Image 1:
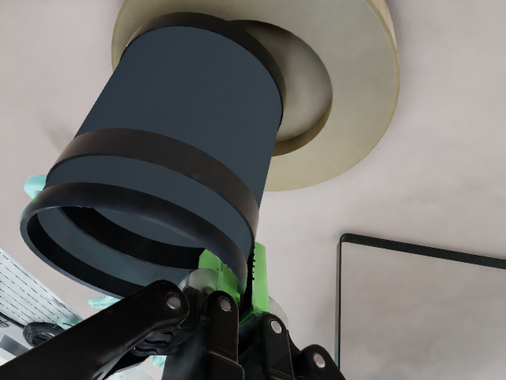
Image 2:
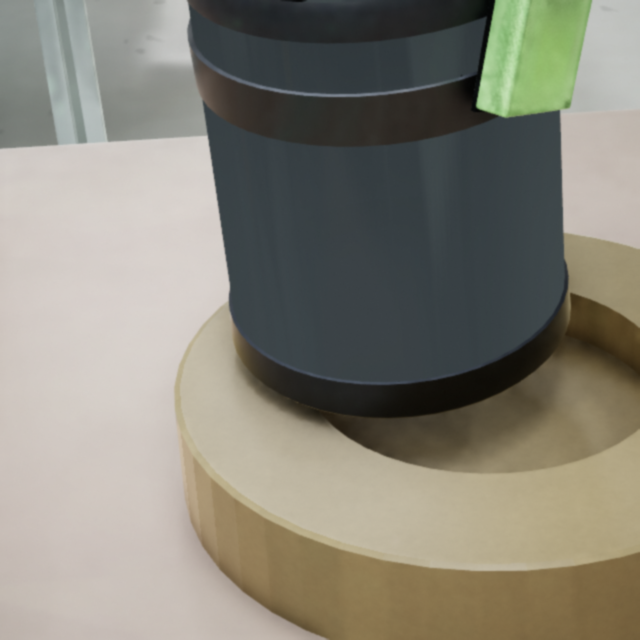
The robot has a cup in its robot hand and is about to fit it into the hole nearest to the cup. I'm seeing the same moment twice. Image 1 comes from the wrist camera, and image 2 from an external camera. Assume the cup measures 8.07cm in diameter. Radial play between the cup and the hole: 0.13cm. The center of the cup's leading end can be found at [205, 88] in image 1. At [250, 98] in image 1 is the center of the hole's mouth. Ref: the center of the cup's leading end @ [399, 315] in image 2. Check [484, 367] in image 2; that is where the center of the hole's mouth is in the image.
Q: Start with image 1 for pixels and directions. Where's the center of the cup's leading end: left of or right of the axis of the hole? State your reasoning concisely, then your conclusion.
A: Leading end at [205, 88], hole at [250, 98]
Gap along the axis ≈ 7.7 mm
Pushed straight in, it lands at [209, 79]
Its miss has a component of 45.2 px left
Scale that way ≈ 1.98 px/mm
Offset = 45.2 / 1.98 = 22.8 mm
=> left
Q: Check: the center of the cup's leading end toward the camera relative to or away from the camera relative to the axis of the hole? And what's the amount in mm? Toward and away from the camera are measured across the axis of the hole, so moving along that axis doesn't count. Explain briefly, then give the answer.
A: Image 1: leading end at [205, 88], hole at [250, 98]
Image 2: leading end at [399, 315], hole at [484, 367]
Let g be the gap along the axis, d the offset away from image 1's camera, and s the offset to the right in image 1
s ≈ -22.8 mm
In image 1 it looks 1.0 mm out along the axis: 0.6 g + 0.79 d + 0.07 s = 1.0
In image 2 it looks 12.4 mm out along the axis: 0.84 g - 0.5 d - 0.2 s = 12.4
Solving: g = 7.8 mm, d = -2.6 mm
=> 2.6 mm toward
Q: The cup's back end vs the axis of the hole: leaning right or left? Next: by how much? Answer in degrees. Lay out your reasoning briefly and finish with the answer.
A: Leading end at [205, 88]
50 mm back along its center line: [174, 165]
If it were straight, that would be at [177, 159]
The difference has a component of 1.3 px left
At about 2.45 px/mm, that's 1.3 / 2.45 = 0.5 mm
Its back end leans asin(0.5 / 50) = 1° that way, so its leading end points right
=> 1° left
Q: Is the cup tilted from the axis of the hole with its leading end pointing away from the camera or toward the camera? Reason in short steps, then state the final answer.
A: If it were straight, the cup would be seen about 38° from end-on
It's seen about 43° from end-on
Its back end leans 43 - 38 = 5° away from the camera, so its leading end points toward the camera
=> toward
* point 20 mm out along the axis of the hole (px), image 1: [243, 123]
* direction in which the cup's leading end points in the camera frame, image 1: [0.19, -0.79, 0.58]
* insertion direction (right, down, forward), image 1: [0.15, -0.75, 0.65]
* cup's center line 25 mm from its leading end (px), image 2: [392, 226]
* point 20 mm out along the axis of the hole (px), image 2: [484, 293]
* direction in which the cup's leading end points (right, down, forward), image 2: [0.10, 0.81, 0.57]
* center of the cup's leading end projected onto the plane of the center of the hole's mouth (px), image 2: [400, 342]
